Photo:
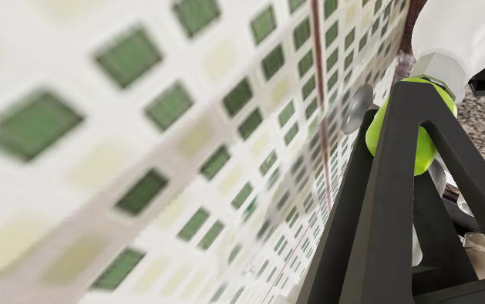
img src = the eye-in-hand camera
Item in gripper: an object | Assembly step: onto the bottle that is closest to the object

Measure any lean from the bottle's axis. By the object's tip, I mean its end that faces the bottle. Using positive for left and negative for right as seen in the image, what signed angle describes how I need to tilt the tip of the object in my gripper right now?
4°
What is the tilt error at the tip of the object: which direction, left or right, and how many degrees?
Right, 4°
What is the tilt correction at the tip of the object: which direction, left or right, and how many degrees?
Left, 4°
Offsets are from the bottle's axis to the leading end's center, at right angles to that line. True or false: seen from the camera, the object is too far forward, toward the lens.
False
